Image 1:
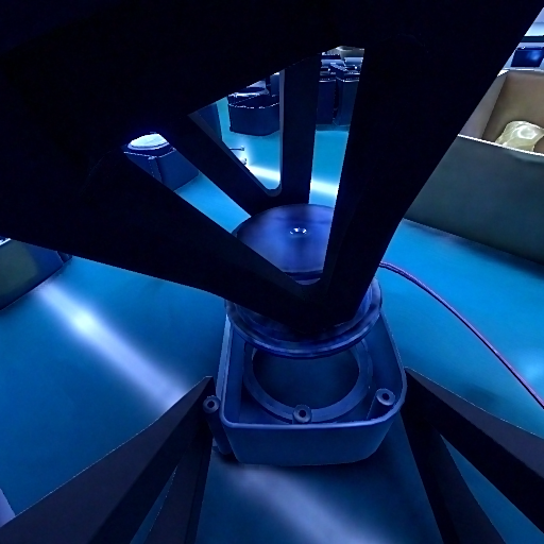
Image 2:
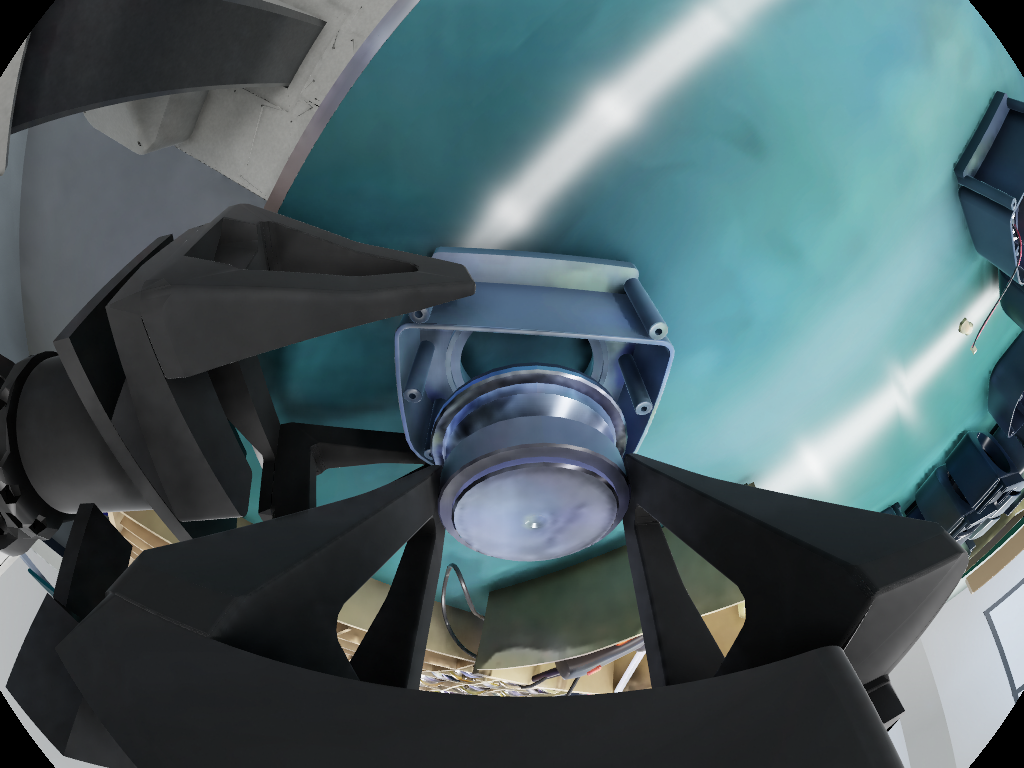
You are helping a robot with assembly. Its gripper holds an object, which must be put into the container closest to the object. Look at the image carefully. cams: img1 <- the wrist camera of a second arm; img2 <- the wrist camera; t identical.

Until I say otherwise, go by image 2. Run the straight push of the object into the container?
No. Swing the object's rear end 2.1° further from the camera, pivoting on its leading end. Shift the object 3 mm further from the camera. Then slide it straight in.
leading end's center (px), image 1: (301, 296)
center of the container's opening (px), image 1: (307, 320)
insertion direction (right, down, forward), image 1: [0.05, 0.76, 0.65]
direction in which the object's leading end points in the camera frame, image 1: [0.09, 0.77, 0.63]
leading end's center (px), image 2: (529, 443)
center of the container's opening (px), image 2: (529, 415)
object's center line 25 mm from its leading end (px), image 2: (535, 517)
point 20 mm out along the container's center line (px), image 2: (532, 465)
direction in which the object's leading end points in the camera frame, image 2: [-0.03, -0.58, 0.81]
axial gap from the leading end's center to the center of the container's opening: 14 mm
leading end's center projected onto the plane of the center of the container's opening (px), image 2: (527, 408)
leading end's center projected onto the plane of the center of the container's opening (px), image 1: (300, 322)
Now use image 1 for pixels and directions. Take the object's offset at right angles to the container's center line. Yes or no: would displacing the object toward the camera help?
No
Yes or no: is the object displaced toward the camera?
Yes
